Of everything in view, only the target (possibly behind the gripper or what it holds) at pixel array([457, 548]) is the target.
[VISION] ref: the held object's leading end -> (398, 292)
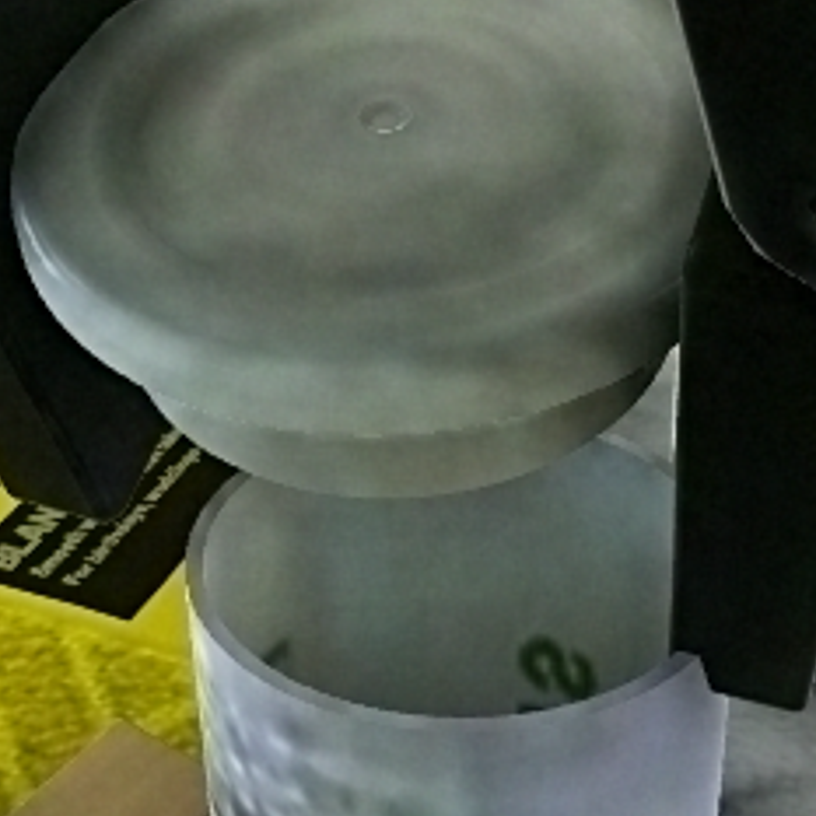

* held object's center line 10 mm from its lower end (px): (386, 130)
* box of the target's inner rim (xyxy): [200, 415, 718, 718]
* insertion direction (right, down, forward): [0.06, 0.87, 0.49]
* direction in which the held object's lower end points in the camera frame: [0.10, 0.71, 0.69]
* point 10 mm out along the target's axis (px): (457, 389)
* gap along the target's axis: 16 mm
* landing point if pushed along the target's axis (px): (404, 552)
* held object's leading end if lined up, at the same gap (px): (456, 288)
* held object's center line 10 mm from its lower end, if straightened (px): (393, 103)
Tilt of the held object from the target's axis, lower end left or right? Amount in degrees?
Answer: 1.7° right
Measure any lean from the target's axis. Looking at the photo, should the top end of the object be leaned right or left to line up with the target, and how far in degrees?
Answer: Right, 1.7°
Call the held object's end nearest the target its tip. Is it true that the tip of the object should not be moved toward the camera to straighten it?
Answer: No
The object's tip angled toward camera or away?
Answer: away
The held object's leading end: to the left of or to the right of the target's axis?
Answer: left
